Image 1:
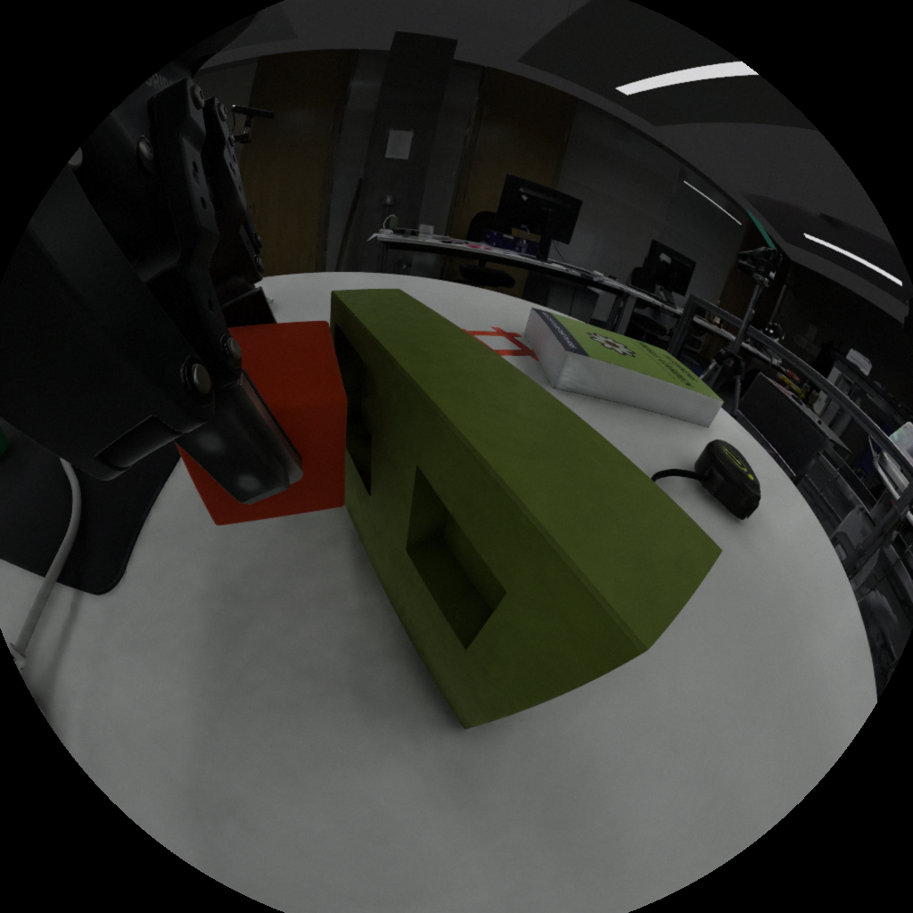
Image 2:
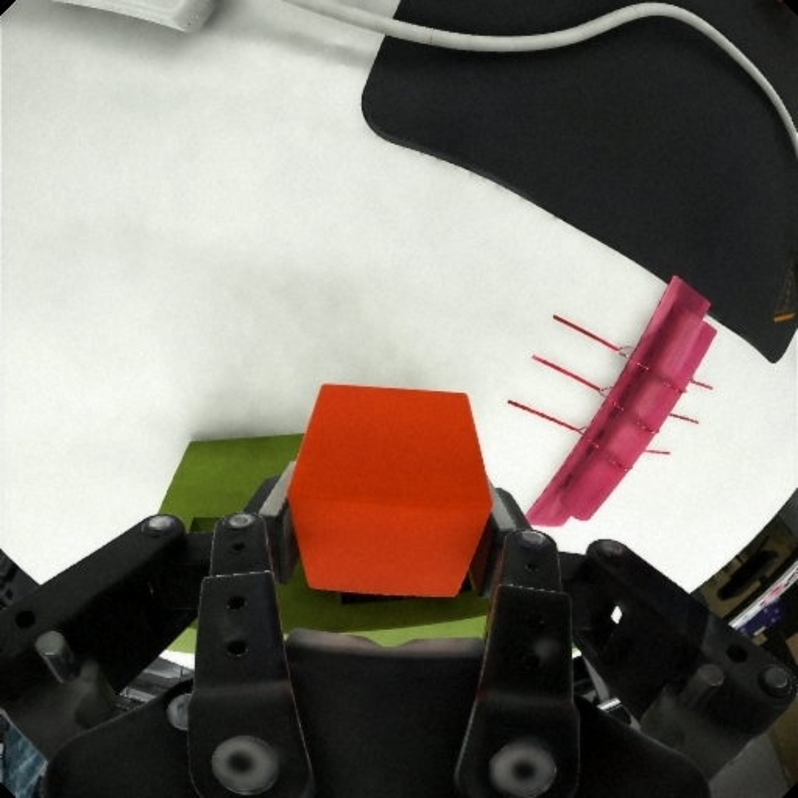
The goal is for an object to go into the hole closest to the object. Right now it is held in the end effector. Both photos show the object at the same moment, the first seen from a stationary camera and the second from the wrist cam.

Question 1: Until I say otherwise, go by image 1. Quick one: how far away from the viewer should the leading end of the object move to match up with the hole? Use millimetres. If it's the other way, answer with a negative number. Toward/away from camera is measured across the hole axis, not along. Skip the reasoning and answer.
6.2
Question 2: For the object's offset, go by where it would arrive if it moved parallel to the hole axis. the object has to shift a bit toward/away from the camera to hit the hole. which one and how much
away, 6.2 mm
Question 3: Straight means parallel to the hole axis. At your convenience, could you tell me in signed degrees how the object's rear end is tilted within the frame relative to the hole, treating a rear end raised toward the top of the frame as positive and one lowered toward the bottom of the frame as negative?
+4°
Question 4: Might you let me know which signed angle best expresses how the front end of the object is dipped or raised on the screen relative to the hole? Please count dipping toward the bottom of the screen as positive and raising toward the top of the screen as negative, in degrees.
+4°
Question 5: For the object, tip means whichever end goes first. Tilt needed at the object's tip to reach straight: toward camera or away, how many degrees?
Away, 4°
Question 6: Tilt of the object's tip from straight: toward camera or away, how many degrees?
Toward, 4°
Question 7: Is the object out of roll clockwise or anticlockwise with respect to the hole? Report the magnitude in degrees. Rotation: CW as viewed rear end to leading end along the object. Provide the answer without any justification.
7° clockwise
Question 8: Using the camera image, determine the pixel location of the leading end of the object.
(334, 411)
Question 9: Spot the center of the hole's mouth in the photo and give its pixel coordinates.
(349, 405)
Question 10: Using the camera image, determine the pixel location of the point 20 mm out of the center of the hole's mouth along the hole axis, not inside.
(298, 415)
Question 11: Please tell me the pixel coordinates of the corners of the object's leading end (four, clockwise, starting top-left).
(329, 318), (348, 399), (346, 508), (326, 419)
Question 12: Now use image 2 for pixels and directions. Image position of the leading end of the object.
(385, 536)
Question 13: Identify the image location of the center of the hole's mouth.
(401, 541)
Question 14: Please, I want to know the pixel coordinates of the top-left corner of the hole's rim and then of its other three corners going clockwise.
(336, 499), (452, 487), (481, 588), (335, 605)
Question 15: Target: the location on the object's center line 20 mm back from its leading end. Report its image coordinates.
(388, 502)
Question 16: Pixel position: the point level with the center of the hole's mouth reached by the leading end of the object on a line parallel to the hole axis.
(386, 548)
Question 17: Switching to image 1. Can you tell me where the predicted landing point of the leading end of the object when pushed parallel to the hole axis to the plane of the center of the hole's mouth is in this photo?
(354, 408)
